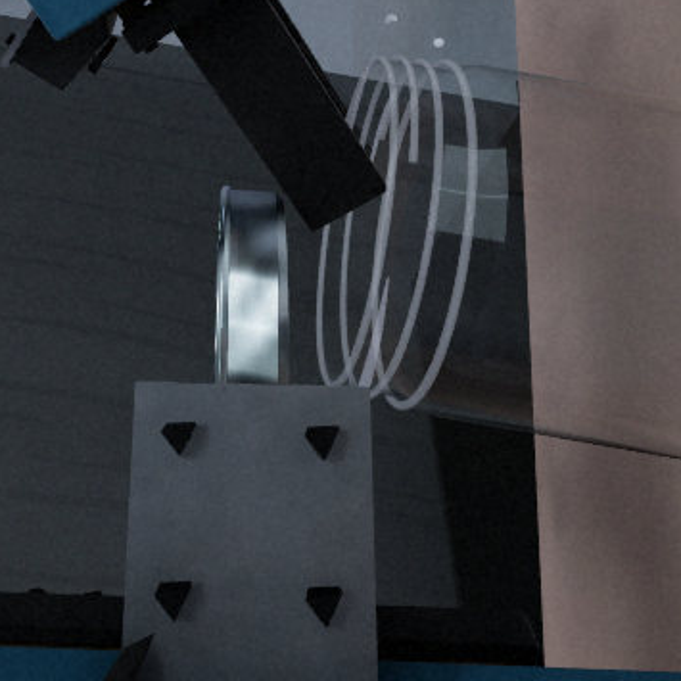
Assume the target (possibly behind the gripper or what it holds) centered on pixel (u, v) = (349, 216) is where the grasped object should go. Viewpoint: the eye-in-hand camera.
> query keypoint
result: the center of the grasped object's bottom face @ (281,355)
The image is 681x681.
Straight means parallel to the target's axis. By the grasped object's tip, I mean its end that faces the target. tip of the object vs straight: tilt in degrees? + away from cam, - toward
-4°
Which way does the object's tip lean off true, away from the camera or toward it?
Toward
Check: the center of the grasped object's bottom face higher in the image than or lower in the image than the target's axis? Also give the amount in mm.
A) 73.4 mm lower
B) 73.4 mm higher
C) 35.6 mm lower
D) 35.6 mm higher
C
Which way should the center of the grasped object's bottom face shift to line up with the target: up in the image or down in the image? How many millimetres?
up, 35.6 mm
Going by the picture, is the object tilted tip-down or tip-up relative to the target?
tip-up
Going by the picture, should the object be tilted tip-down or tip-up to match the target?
tip-down
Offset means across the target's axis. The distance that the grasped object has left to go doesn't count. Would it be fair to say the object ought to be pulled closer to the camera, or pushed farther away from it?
pulled
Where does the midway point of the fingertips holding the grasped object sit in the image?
(252,449)
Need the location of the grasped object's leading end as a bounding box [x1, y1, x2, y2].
[275, 194, 289, 539]
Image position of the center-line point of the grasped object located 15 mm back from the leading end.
(221,354)
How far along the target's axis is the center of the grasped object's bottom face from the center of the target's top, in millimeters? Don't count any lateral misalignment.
8.9 mm
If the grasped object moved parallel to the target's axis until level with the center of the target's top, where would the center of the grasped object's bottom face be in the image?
(315,361)
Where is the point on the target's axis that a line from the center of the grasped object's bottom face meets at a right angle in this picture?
(312,209)
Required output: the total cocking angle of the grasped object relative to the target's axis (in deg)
9°
